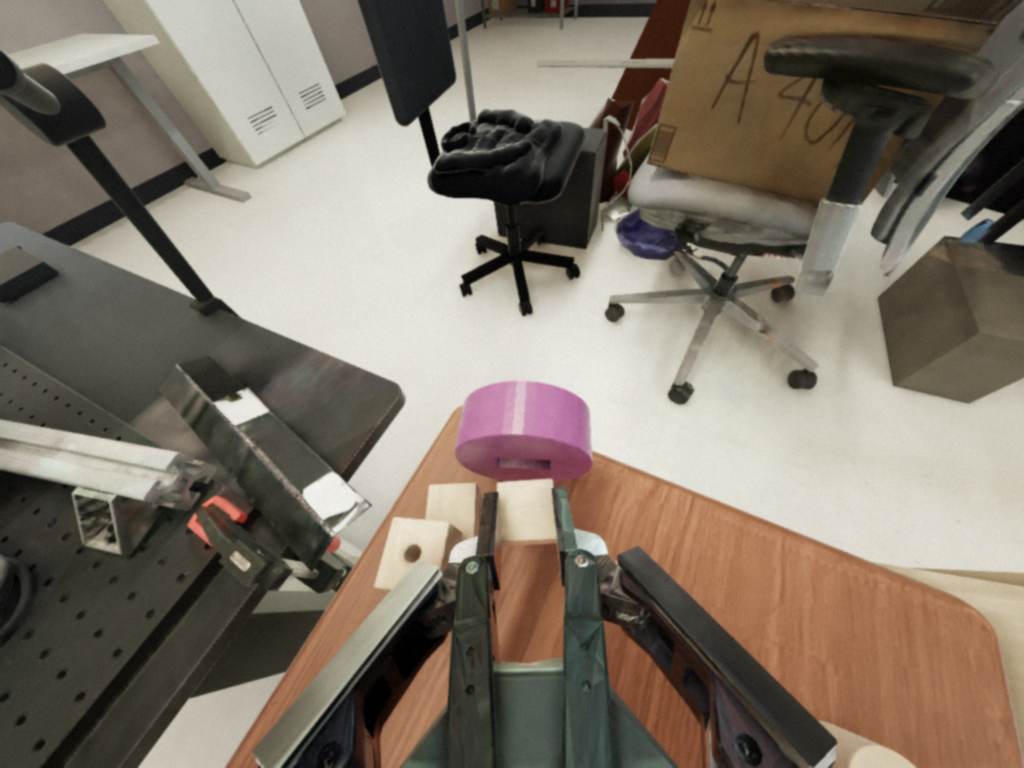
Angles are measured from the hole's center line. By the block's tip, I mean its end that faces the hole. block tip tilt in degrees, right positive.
-7

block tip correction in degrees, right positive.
7

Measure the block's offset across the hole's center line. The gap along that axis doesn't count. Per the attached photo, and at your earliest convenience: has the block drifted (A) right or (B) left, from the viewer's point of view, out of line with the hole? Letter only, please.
A
